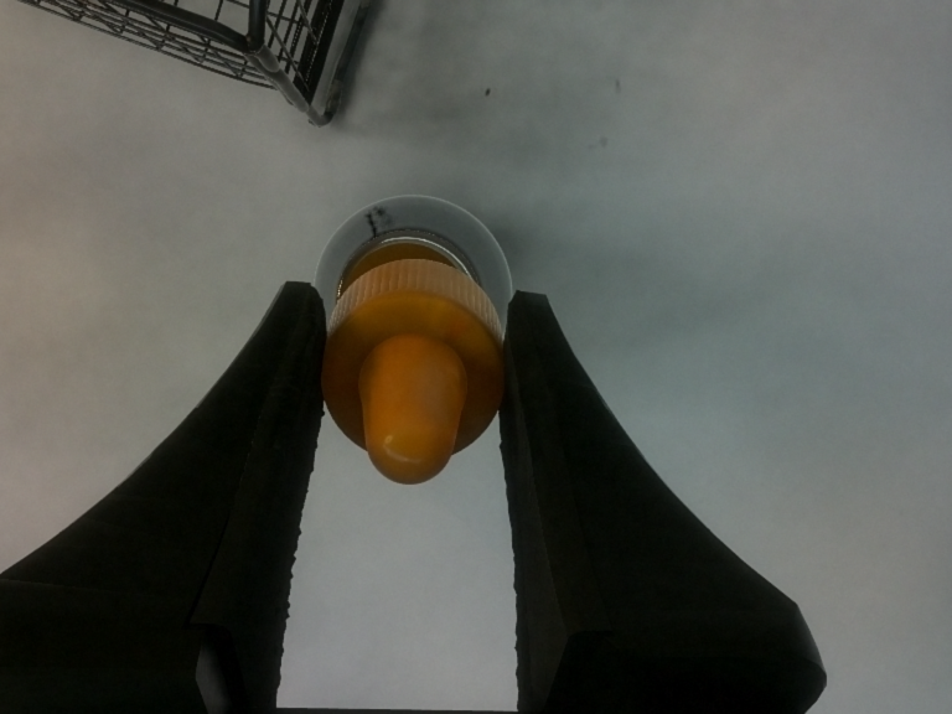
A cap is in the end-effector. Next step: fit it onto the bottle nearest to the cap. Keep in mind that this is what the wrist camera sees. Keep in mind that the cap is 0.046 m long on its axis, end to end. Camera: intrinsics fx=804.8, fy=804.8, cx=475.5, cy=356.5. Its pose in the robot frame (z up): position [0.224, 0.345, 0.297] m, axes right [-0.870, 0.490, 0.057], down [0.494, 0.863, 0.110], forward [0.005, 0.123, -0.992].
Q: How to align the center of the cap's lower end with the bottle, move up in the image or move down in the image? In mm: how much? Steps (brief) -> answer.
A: Leading end at (415, 342), bottle at (406, 307)
Gap along the axis ≈ 11.9 mm
Pushed straight on, it lands at (416, 336)
Its miss has a component of 29.1 px down in the image
Scale that way ≈ 5.08 px/mm
Offset = 29.1 / 5.08 = 5.7 mm
Answer: Up, 5.7 mm

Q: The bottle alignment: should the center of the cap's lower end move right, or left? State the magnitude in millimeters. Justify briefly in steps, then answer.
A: Leading end at (415, 342), bottle at (406, 307)
Gap along the axis ≈ 11.9 mm
Pushed straight on, it lands at (416, 336)
Its miss has a component of 10.1 px right
Scale that way ≈ 5.1 px/mm
Offset = 10.1 / 5.1 = 2.0 mm
Answer: Left, 2.0 mm

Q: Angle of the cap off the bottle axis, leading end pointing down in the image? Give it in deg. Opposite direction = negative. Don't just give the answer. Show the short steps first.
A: Leading end at (415, 342)
30 mm back along its center line: (411, 408)
If it were straight, that would be at (411, 361)
The difference has a component of 48.4 px down in the image
At about 6.77 px/mm, that's 48.4 / 6.77 = 7.1 mm
Its tail end leans asin(7.1 / 30) = 14° that way, so its leading end points up in the image
Answer: -14

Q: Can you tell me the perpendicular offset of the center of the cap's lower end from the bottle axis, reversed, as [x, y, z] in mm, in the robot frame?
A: [-1.1, -6.0, 0.0]

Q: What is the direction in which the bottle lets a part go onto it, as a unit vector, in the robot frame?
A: [0.00, 0.00, -1.00]

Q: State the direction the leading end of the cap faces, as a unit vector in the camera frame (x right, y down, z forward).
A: [-0.05, -0.34, 0.94]

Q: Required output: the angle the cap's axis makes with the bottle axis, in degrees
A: 14 degrees
